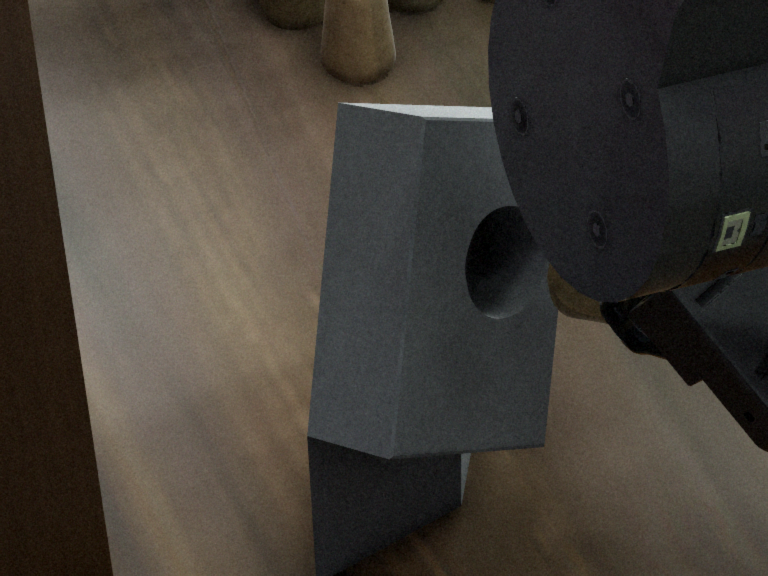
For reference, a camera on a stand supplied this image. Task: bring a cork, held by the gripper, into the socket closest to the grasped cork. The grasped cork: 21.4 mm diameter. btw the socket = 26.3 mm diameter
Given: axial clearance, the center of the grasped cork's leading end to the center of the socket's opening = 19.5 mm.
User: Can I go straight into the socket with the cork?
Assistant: No. Swing the cork's rear end 3° up in the image and 6° away from the camera, pivoting on its leading end. Move the cork 0.47 cm toward the camera. Then guide it straight in.
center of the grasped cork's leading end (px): (583, 271)
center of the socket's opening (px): (506, 261)
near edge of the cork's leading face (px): (548, 263)
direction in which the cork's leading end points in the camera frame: [-0.59, -0.19, 0.78]
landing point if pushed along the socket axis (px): (521, 258)
